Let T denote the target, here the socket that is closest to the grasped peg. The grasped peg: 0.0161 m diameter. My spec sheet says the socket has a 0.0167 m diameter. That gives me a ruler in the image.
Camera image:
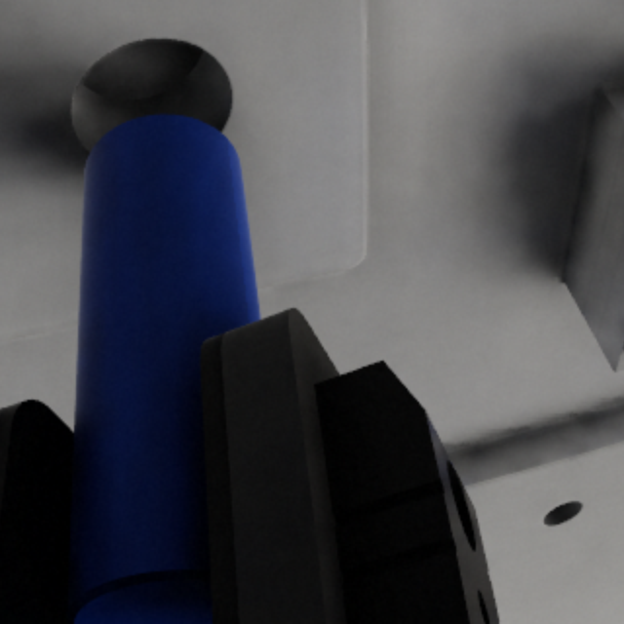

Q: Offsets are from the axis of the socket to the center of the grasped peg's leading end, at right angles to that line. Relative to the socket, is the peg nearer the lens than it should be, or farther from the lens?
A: Farther

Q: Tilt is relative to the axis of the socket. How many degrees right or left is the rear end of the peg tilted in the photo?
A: 7.3° left.

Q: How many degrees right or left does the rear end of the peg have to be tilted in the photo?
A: 7.3° right.

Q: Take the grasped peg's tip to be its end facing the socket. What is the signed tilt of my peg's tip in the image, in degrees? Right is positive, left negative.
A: 7.3°
